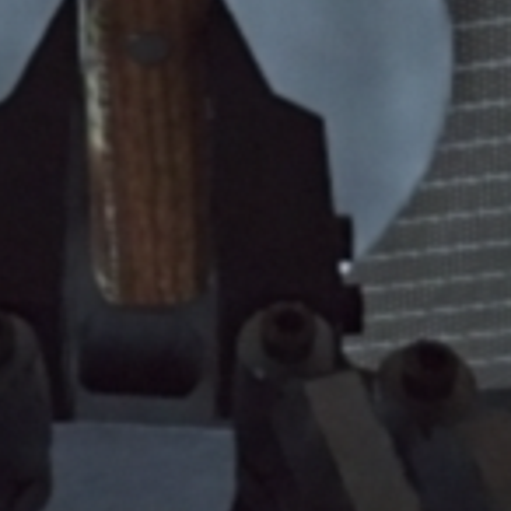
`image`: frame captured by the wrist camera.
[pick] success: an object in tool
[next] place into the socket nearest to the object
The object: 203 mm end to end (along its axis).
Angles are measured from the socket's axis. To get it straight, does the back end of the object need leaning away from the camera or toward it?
Away from the camera
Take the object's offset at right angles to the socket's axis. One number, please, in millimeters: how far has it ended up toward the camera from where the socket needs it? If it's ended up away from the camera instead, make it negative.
+3 mm
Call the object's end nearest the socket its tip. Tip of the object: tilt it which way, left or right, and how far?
6° to the left
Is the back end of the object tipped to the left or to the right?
left
